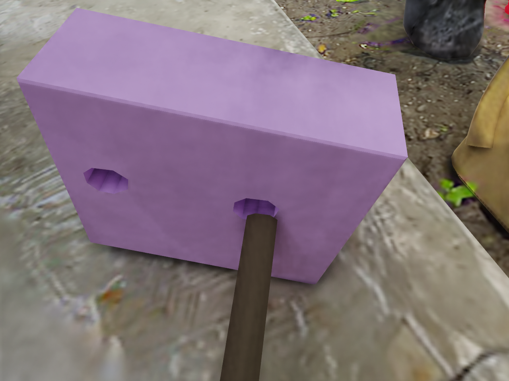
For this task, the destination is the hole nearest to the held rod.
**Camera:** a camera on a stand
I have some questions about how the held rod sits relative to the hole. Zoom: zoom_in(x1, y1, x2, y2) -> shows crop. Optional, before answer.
zoom_in(180, 140, 370, 330)
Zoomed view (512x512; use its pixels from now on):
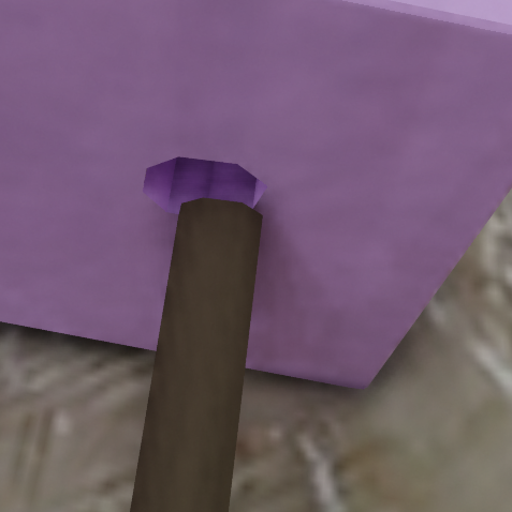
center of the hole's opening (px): [203, 189]
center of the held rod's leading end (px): [219, 215]
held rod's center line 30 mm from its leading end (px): [190, 425]
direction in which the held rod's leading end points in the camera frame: [0.13, -0.83, 0.55]
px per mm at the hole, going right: 7.1
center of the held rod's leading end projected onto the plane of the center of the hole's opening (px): [222, 199]

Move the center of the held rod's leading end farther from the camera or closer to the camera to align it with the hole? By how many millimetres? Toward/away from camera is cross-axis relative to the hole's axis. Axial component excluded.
closer, 1.9 mm

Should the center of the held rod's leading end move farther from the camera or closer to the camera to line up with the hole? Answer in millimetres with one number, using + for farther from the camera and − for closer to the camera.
-1.9

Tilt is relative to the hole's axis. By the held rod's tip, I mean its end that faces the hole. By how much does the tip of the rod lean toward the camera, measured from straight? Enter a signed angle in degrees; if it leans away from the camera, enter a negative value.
4°
